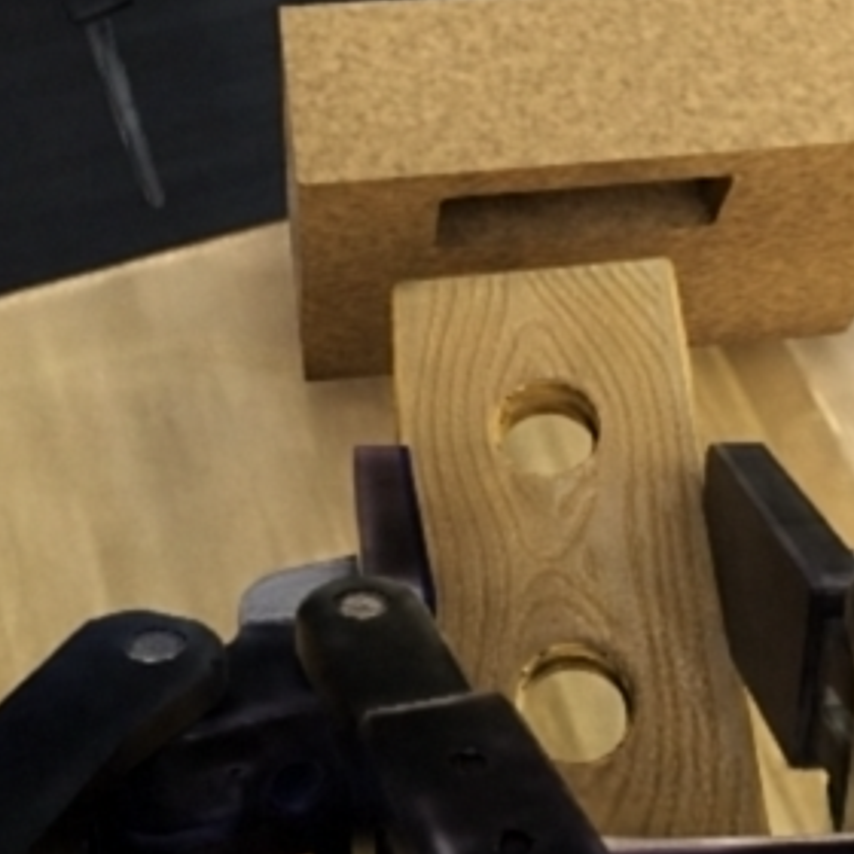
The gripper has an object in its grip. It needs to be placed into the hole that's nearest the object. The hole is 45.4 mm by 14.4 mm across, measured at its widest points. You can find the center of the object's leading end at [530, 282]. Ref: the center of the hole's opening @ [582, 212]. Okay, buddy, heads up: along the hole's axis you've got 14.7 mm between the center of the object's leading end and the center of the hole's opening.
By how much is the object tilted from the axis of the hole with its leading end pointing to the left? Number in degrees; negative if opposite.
-4
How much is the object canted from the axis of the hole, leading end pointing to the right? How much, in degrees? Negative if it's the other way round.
4
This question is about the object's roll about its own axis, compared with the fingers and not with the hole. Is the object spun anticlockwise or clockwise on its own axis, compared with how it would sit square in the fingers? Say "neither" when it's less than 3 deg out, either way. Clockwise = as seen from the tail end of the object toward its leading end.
anticlockwise
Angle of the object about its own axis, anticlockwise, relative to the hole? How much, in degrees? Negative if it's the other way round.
9
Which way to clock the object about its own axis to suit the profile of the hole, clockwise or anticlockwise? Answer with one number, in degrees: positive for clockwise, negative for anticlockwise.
9
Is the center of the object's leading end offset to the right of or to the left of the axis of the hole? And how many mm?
left, 9.6 mm
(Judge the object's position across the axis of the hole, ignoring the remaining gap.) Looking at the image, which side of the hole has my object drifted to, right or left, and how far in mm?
Left, 9.6 mm
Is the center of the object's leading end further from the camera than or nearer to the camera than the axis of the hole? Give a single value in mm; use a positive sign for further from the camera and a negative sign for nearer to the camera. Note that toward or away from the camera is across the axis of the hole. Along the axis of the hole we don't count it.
-8.0
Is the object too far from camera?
No
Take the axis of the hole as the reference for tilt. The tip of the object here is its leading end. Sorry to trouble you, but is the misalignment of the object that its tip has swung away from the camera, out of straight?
Yes
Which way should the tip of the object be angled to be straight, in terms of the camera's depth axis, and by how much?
Toward the camera, 6°
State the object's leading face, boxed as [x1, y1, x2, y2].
[390, 252, 671, 311]
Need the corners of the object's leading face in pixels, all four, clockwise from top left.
[390, 277], [671, 252], [668, 288], [398, 311]
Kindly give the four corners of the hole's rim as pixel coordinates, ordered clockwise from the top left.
[440, 198], [736, 174], [713, 225], [433, 249]
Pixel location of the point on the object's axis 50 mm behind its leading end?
[563, 612]
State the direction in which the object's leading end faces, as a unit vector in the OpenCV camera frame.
[-0.02, -0.83, 0.56]
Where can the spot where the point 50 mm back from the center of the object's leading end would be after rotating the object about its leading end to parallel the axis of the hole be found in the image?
[597, 620]
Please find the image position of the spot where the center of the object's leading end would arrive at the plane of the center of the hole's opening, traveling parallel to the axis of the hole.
[514, 198]
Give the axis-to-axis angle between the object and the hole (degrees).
7 deg
